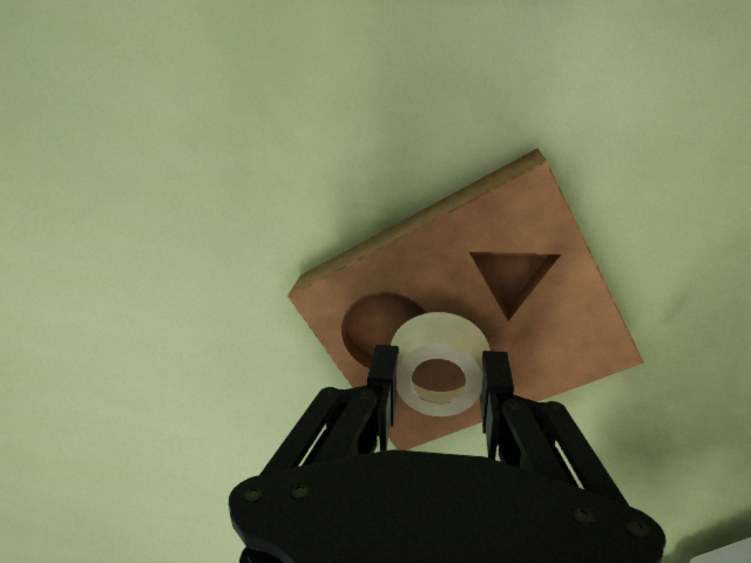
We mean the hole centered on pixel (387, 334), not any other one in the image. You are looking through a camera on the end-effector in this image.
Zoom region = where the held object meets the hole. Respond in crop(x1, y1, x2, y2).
crop(300, 130, 690, 520)
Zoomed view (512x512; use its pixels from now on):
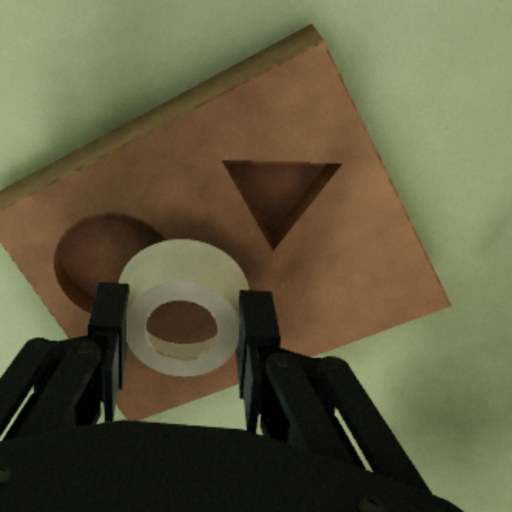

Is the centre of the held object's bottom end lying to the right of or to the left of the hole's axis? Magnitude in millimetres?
right, 20.6 mm

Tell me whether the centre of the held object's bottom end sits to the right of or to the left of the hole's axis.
right

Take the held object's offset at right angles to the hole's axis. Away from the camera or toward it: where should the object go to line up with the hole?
Away from it

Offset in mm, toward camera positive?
6.4 mm

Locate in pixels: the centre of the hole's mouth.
[113, 268]

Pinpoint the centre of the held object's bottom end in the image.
[182, 296]

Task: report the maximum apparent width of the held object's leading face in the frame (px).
132 px

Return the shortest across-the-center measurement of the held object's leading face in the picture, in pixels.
110 px

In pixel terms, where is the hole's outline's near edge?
[120, 213]

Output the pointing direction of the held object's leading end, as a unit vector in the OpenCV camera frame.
[0.13, -0.43, 0.90]

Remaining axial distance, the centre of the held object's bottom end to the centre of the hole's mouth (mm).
19.7 mm

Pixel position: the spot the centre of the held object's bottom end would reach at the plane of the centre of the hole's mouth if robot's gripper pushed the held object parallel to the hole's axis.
[184, 260]
